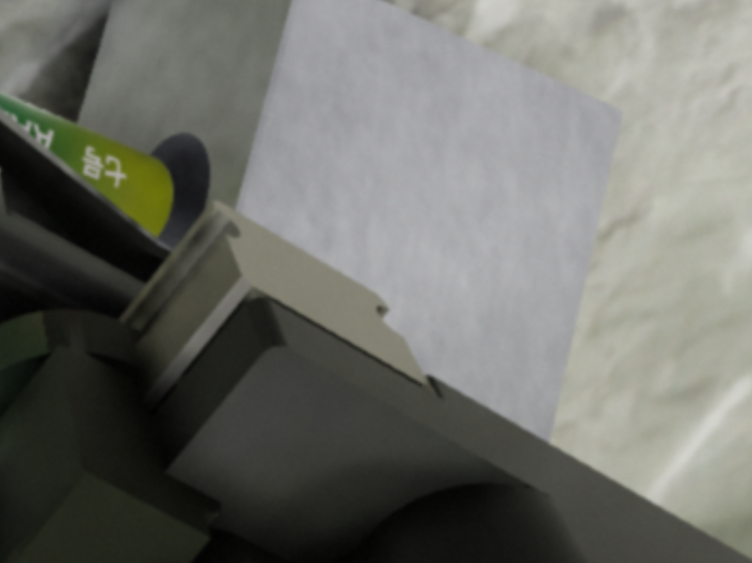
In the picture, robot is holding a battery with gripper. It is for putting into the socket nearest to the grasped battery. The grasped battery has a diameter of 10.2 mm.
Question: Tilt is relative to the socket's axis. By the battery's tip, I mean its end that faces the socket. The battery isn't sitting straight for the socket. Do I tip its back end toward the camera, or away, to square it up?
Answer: Away
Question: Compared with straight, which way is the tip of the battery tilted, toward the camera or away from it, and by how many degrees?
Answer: Away from the camera, 8°
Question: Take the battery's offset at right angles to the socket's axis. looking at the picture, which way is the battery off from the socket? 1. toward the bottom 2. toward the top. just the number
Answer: 1
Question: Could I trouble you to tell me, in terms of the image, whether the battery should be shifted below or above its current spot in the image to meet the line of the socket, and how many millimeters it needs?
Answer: Above, 1.8 mm
